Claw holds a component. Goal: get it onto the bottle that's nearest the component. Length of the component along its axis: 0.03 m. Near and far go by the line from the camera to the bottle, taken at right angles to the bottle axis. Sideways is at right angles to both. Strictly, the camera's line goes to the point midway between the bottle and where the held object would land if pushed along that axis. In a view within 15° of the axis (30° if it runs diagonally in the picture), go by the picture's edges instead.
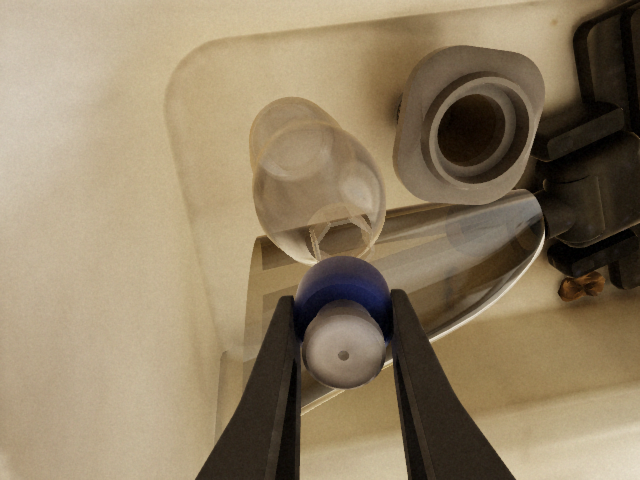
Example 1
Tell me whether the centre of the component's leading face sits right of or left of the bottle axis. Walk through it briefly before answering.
Leading end at (342, 300), bottle at (345, 247)
Gap along the axis ≈ 26.1 mm
Pushed straight on, it lands at (327, 260)
Its miss has a component of 21.1 px left
Scale that way ≈ 3.01 px/mm
Offset = 21.1 / 3.01 = 7.0 mm
So: left

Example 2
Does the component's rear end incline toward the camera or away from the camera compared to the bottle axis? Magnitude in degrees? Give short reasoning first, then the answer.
Leading end at (342, 300)
30 mm back along its center line: (343, 355)
If it were straight, that would be at (369, 370)
The difference has a component of 21.6 px toward the camera
At about 3.62 px/mm, that's 21.6 / 3.62 = 6.0 mm
Its rear end leans asin(6.0 / 30) = 12° that way, so its leading end points away from the camera
So: 12° toward

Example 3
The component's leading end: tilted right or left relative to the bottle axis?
right

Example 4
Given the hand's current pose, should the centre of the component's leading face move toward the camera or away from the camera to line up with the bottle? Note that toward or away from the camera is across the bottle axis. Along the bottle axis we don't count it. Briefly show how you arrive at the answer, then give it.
Leading end at (342, 300), bottle at (345, 247)
Gap along the axis ≈ 26.1 mm
Pushed straight on, it lands at (327, 260)
Its miss has a component of 4.2 px away from the camera
Scale that way ≈ 2.67 px/mm
Offset = 4.2 / 2.67 = 1.6 mm
So: toward

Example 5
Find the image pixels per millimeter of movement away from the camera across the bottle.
2.7

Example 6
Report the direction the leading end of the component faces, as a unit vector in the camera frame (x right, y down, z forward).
[0.04, -0.27, 0.96]

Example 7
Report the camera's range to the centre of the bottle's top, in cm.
14.9 cm

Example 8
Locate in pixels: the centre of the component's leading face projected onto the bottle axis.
(364, 286)
